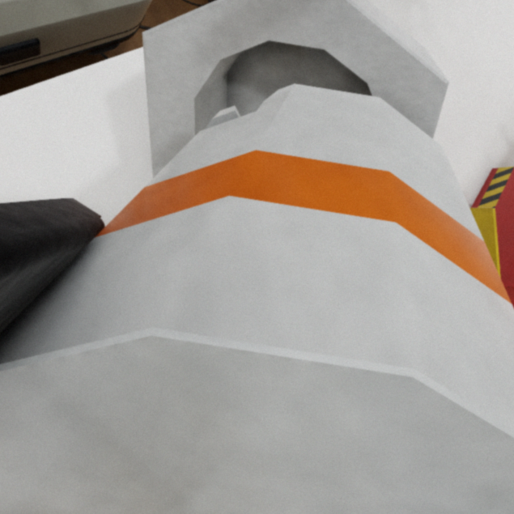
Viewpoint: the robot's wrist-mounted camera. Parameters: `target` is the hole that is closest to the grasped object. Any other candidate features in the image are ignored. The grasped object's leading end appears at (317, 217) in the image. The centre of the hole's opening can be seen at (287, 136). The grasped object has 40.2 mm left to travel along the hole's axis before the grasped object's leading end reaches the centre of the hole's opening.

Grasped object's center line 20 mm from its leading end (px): (303, 296)
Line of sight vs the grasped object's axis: 41 deg
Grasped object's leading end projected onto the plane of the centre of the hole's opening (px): (332, 134)

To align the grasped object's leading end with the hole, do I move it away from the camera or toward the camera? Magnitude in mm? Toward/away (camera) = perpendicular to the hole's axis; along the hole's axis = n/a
Away, 6 mm

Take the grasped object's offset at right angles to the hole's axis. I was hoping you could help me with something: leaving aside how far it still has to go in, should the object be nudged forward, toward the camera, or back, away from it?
back

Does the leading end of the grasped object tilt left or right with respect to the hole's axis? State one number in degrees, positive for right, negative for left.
0
